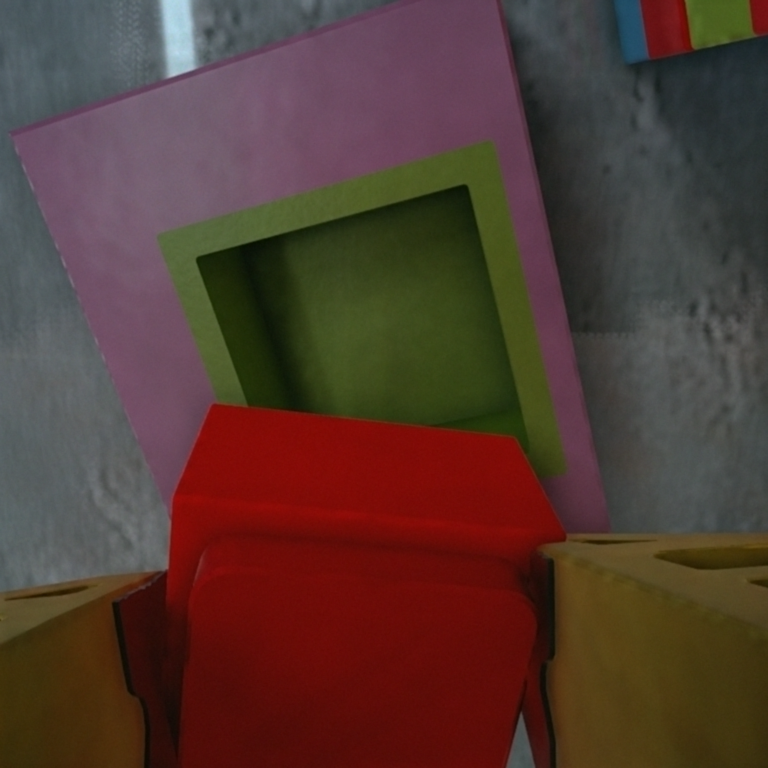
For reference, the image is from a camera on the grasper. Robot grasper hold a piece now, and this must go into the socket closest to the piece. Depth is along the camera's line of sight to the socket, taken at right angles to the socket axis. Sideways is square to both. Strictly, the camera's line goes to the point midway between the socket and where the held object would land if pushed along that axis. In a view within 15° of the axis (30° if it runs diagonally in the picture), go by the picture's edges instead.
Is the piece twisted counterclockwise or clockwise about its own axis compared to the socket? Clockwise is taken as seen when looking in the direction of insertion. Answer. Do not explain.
Clockwise

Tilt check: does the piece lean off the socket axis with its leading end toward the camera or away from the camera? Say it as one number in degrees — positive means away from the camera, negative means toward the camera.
5

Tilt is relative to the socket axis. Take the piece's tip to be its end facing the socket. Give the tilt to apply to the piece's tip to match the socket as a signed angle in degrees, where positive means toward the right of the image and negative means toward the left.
+11°

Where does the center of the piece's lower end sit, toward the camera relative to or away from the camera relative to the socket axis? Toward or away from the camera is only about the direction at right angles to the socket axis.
Away

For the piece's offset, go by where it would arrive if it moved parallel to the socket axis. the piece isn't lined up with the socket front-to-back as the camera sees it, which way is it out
back, away from the camera

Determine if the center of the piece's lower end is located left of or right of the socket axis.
Right

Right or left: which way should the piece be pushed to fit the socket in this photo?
It should be pushed to the left.
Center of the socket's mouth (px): (365, 356)
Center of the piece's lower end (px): (347, 551)
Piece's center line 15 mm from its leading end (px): (349, 644)
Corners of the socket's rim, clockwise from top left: (194, 257), (467, 182), (531, 452), (281, 499)
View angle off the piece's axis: 33°
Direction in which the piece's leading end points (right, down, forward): [-0.06, -0.35, 0.93]
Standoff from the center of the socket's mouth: 0.014 m
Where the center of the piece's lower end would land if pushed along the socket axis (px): (367, 491)
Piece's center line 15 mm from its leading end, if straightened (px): (315, 644)
